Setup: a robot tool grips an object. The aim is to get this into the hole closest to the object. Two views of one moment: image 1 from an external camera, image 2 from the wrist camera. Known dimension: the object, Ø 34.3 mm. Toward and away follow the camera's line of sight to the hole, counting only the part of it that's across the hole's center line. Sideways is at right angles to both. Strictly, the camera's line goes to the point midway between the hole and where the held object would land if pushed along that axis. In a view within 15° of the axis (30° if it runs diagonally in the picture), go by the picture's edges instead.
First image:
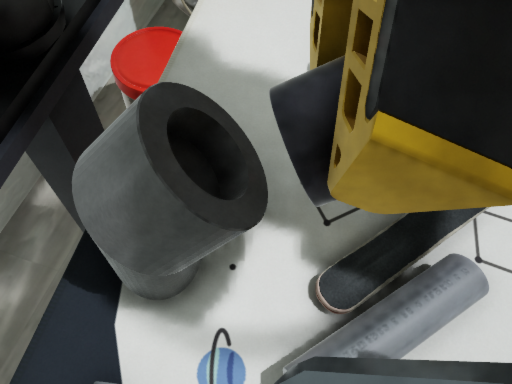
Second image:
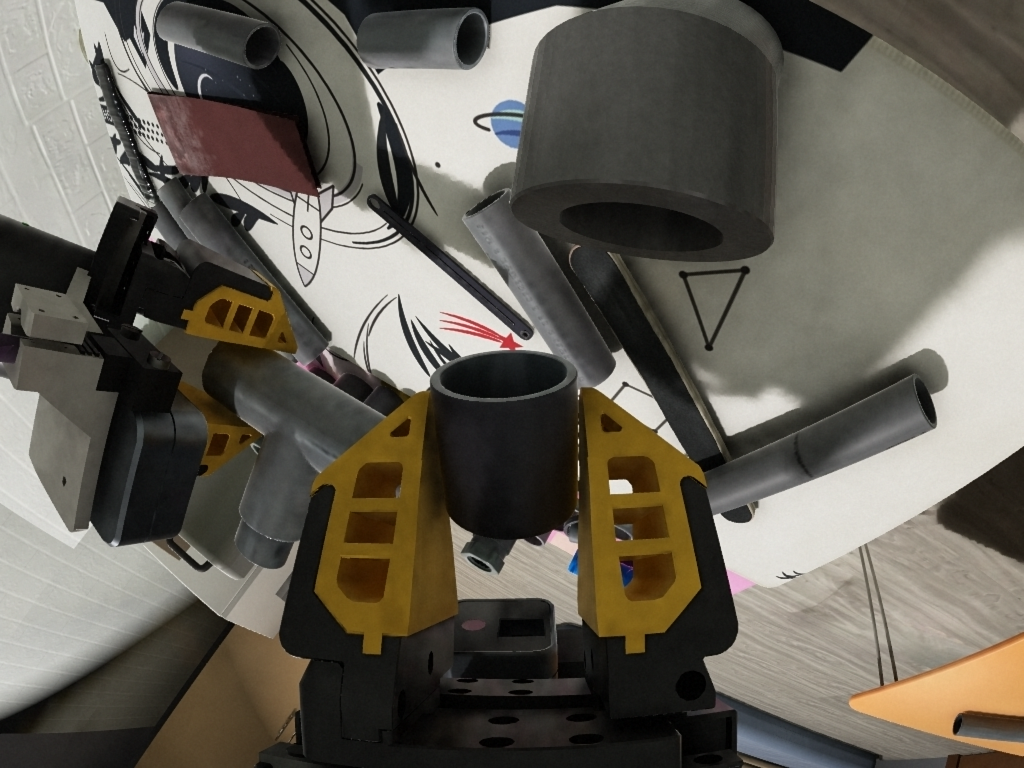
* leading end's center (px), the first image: [293, 148]
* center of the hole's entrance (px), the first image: [210, 152]
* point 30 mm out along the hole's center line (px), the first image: [272, 104]
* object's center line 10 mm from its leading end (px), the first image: [328, 134]
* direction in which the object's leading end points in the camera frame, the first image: [-0.91, 0.35, 0.22]
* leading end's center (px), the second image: [503, 372]
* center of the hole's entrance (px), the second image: [640, 229]
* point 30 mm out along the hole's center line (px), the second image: [623, 359]
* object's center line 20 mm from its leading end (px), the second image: [508, 448]
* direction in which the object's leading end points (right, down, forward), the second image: [-0.05, -0.93, -0.37]
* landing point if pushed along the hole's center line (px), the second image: [526, 216]
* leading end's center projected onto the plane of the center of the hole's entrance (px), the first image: [203, 209]
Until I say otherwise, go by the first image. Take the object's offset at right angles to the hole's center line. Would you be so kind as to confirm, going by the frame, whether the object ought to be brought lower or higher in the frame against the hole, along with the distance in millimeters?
Higher, 14.0 mm
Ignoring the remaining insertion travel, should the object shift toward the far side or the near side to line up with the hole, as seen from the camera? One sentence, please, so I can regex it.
It should shift toward the far side.
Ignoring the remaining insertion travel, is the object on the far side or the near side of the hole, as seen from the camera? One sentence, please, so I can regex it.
It is on the near side.
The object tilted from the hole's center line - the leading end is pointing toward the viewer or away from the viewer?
toward
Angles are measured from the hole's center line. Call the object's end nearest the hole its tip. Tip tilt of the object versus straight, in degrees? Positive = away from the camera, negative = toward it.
-16.9°
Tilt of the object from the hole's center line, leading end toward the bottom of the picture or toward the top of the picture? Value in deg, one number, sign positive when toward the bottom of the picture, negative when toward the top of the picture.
-13.7
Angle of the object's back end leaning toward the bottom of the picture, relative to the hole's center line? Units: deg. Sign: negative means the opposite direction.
+13.7
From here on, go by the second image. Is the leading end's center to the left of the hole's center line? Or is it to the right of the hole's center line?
left
